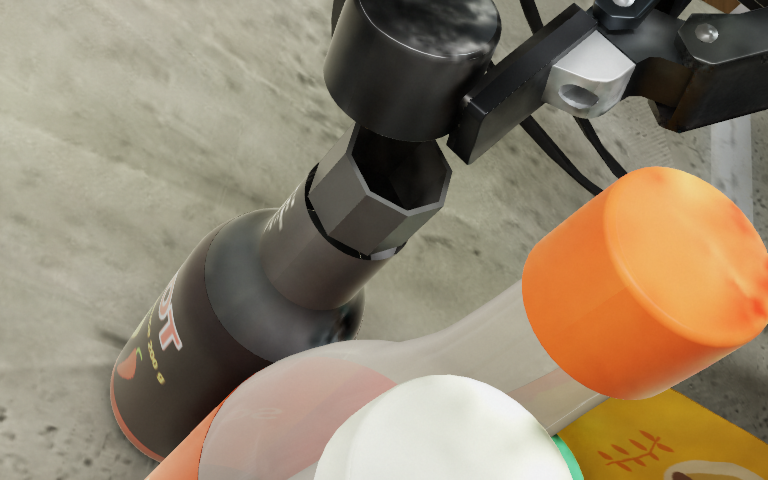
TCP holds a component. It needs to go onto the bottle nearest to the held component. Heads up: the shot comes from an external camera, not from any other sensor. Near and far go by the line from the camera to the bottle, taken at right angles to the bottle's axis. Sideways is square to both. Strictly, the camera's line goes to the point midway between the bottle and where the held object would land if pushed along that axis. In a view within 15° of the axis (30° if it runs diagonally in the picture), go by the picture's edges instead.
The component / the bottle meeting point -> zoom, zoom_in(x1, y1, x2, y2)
zoom_in(110, 0, 460, 350)
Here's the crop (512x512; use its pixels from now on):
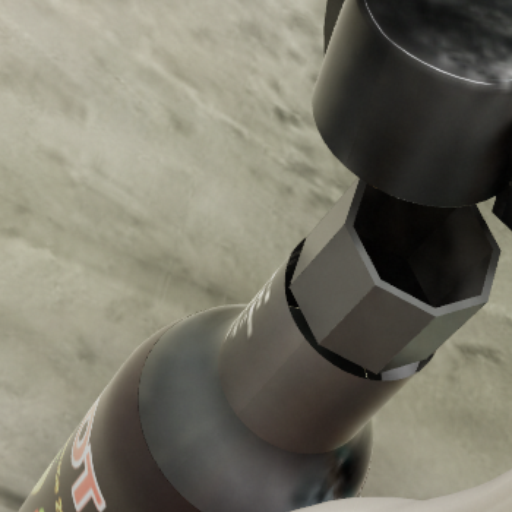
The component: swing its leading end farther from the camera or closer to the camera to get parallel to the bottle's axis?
Farther
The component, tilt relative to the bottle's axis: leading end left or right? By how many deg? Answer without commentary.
Right, 14°
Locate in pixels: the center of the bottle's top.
[424, 237]
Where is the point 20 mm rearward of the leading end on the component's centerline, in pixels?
[459, 27]
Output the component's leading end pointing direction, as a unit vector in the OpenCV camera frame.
[-0.30, 0.62, 0.73]
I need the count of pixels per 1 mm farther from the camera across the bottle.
4.6
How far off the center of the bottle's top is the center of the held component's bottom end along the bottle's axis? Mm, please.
19.1 mm
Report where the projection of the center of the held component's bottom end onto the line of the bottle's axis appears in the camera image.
[484, 174]
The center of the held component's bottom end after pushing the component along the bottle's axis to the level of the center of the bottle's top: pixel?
[360, 192]
